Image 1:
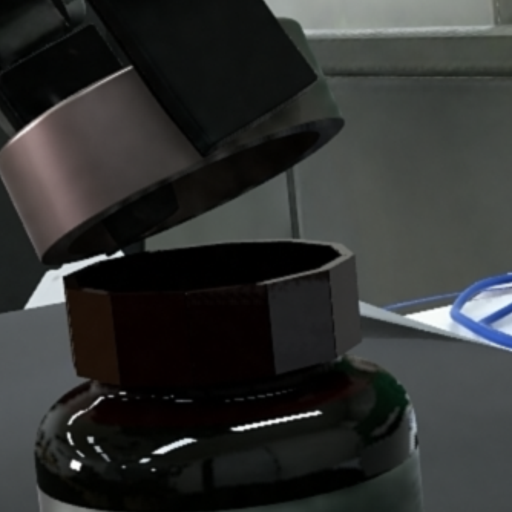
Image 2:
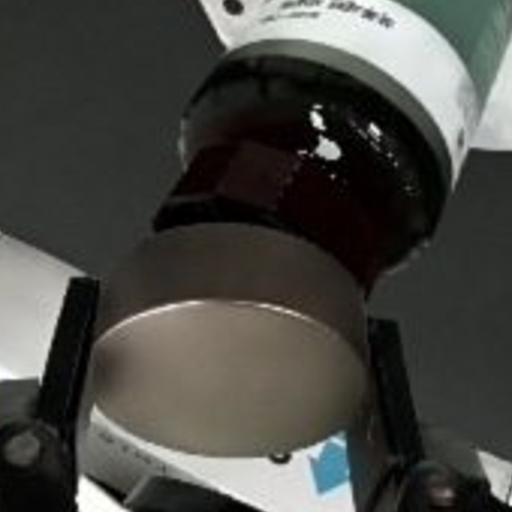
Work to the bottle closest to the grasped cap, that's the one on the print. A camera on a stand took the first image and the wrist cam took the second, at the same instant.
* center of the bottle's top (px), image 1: (207, 264)
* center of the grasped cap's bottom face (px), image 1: (194, 193)
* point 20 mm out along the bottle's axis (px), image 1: (195, 143)
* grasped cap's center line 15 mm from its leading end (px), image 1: (155, 111)
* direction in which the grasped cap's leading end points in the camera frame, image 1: [0.42, 0.90, -0.06]
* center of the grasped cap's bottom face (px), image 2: (229, 317)
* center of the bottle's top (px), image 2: (252, 273)
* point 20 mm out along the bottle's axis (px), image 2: (209, 350)
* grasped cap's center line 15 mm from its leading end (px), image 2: (225, 379)
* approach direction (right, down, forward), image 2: [0.40, -0.76, 0.51]
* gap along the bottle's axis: 11.9 mm
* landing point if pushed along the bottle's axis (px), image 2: (254, 272)
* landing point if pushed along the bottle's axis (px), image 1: (201, 265)

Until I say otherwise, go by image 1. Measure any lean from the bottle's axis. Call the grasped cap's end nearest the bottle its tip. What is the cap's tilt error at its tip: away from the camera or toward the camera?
The tip is off by 16° toward the camera.

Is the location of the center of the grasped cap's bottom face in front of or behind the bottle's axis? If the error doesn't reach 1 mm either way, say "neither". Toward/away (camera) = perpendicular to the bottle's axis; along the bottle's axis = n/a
neither

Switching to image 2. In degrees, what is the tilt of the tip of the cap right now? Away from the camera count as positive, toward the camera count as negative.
+15°

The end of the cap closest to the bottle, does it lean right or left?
It leans left.
